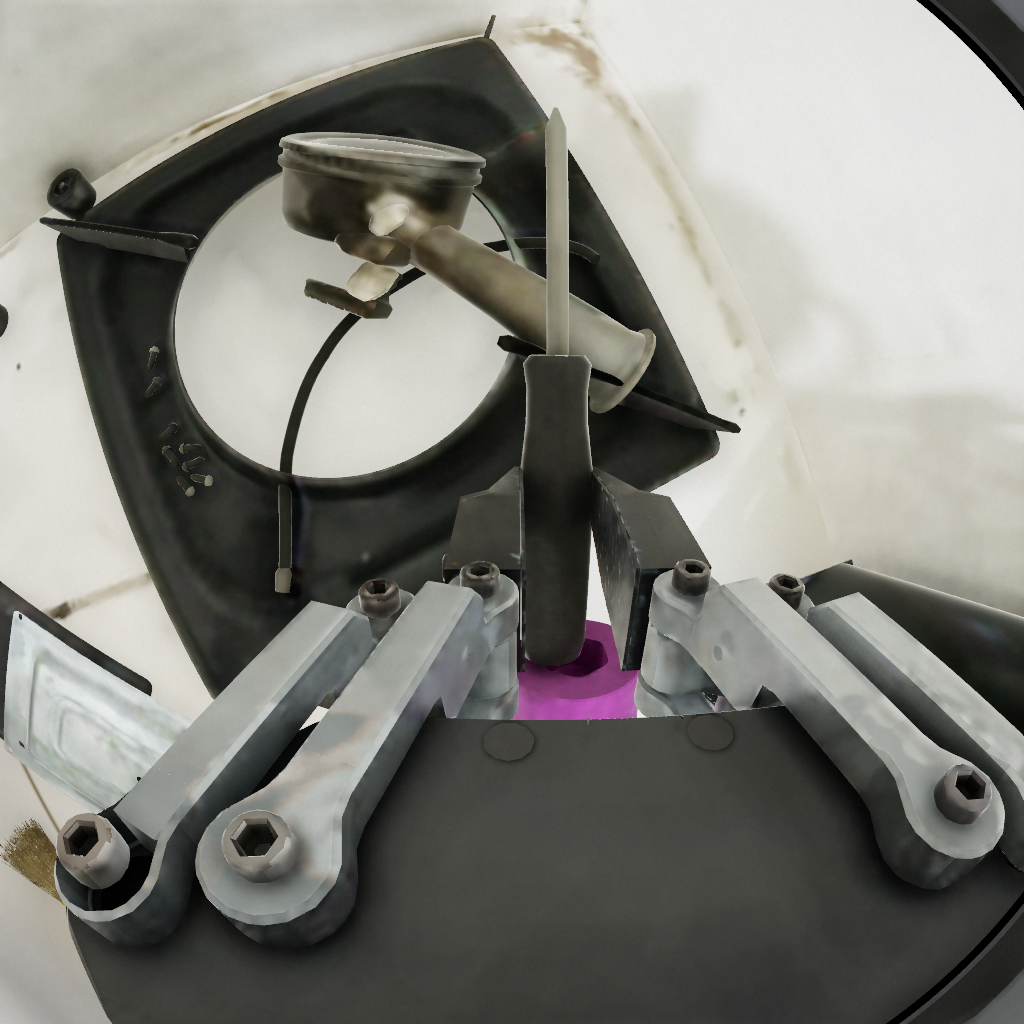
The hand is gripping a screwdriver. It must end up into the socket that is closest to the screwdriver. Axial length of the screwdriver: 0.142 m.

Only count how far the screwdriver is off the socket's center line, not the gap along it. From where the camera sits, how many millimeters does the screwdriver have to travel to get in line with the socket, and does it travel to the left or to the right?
6.6 mm, to the right
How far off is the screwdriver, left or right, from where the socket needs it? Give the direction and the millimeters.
6.6 mm left
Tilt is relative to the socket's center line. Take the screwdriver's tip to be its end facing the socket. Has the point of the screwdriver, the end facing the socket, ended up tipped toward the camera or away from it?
Toward the camera
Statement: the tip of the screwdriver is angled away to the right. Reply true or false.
false
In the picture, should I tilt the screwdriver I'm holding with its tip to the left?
No
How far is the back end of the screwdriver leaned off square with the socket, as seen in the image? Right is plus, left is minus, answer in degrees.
3°
